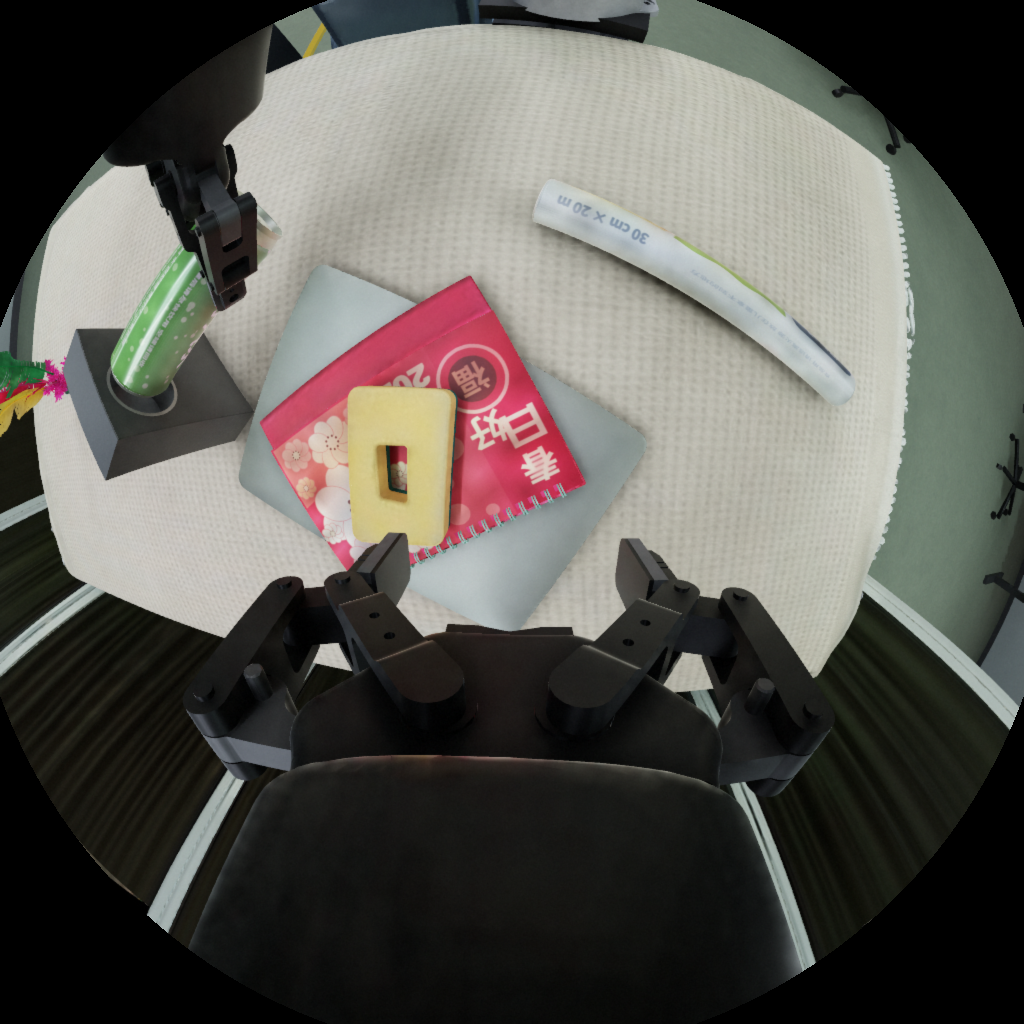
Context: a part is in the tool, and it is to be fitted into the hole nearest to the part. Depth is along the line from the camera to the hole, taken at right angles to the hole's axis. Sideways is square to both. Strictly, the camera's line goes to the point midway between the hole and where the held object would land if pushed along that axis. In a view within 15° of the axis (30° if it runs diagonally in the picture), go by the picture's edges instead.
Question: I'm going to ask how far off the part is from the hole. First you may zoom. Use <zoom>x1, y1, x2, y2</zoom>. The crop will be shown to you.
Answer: <zoom>0, 160, 340, 500</zoom>
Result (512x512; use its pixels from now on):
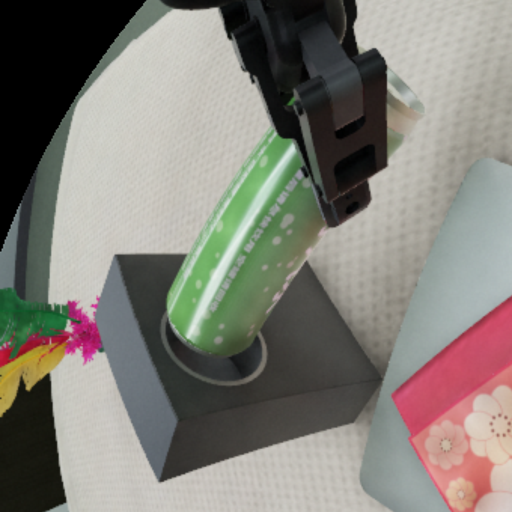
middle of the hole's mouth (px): [215, 338]
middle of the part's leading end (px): [206, 324]
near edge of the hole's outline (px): [200, 375]
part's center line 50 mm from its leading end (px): [253, 243]
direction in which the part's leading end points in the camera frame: [-0.80, 0.58, 0.16]
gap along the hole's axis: 2.3 mm
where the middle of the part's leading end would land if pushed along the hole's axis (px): [204, 328]
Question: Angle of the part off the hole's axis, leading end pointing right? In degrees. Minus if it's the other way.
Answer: -3
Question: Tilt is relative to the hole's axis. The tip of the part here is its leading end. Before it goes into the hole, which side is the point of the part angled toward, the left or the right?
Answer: It's angled toward the left.
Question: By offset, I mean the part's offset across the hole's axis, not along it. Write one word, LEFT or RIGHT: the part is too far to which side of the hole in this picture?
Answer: LEFT
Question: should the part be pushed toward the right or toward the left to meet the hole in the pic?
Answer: toward the right
